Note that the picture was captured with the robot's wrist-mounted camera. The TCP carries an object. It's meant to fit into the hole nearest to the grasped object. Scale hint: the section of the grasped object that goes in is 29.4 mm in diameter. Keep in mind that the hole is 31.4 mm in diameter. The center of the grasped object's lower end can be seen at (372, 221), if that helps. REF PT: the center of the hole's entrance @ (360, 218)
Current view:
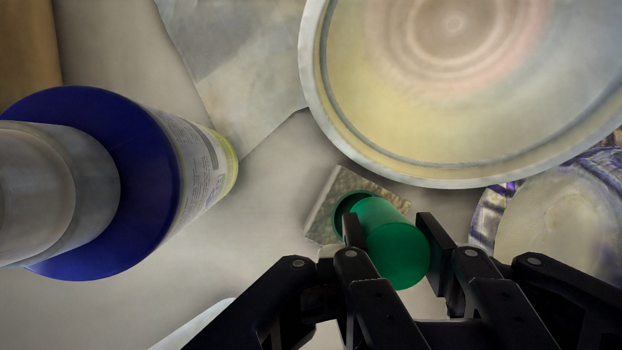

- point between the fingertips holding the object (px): (384, 231)
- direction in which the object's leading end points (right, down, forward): [0.01, -0.12, 0.99]
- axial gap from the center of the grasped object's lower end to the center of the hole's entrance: 5.3 mm
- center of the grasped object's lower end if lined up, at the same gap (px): (362, 220)
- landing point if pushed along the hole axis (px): (370, 219)
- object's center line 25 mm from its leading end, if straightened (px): (385, 230)
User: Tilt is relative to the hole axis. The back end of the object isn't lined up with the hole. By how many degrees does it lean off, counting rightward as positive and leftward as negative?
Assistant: -5.5°
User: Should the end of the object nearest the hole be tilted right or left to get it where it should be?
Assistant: left
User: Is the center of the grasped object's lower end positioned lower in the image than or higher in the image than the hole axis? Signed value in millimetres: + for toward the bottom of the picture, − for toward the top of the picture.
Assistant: 0.6
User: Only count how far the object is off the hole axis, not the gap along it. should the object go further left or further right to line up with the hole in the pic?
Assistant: further left
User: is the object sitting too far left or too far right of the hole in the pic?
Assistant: too far right
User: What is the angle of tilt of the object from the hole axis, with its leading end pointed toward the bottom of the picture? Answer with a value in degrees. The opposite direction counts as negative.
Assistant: -3.5
